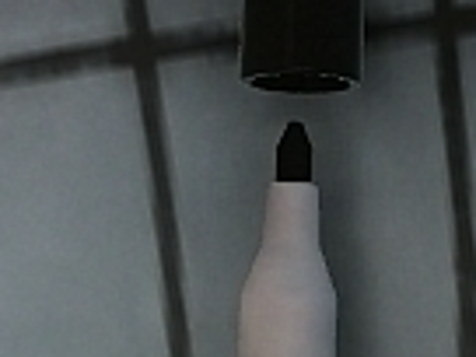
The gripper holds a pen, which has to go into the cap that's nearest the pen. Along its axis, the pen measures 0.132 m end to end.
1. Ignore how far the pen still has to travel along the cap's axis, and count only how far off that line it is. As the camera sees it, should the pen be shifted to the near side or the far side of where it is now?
the far side
